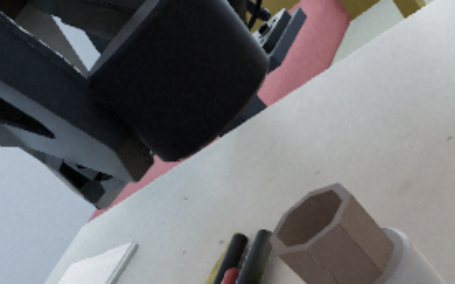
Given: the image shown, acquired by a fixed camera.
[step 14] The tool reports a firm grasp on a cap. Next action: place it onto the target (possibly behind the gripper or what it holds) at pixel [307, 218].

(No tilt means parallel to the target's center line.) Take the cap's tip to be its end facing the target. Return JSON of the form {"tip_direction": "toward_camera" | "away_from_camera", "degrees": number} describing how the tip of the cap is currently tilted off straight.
{"tip_direction": "away_from_camera", "degrees": 4}
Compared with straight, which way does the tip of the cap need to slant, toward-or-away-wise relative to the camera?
Toward the camera
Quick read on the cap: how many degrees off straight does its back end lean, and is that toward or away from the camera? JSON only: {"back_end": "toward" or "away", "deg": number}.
{"back_end": "toward", "deg": 4}
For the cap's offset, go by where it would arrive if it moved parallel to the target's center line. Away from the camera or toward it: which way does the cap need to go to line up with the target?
away
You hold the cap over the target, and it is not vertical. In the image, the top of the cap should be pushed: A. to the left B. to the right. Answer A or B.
A
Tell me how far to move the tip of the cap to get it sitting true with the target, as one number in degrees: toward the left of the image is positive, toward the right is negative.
-2°
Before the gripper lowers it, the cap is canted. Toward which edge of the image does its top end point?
Right
